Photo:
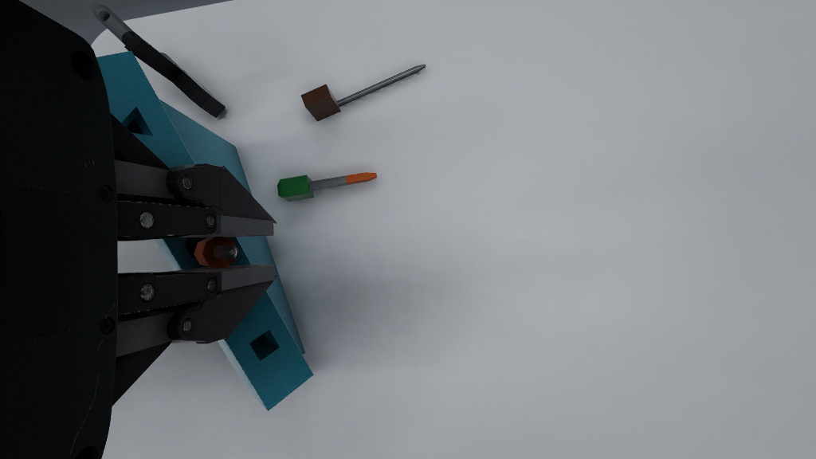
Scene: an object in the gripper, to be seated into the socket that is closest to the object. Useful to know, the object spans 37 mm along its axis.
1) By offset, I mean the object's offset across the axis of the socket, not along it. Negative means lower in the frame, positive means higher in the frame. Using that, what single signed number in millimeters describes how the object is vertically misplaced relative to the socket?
-3.8 mm

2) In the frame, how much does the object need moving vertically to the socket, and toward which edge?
3.8 mm, toward the top edge

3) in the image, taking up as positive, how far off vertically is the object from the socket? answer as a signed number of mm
-3.8 mm

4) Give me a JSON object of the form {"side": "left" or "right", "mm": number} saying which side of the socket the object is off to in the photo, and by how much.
{"side": "right", "mm": 2.1}

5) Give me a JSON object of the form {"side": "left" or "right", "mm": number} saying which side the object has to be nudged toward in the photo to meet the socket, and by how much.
{"side": "left", "mm": 2.1}

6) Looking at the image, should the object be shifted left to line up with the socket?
Yes
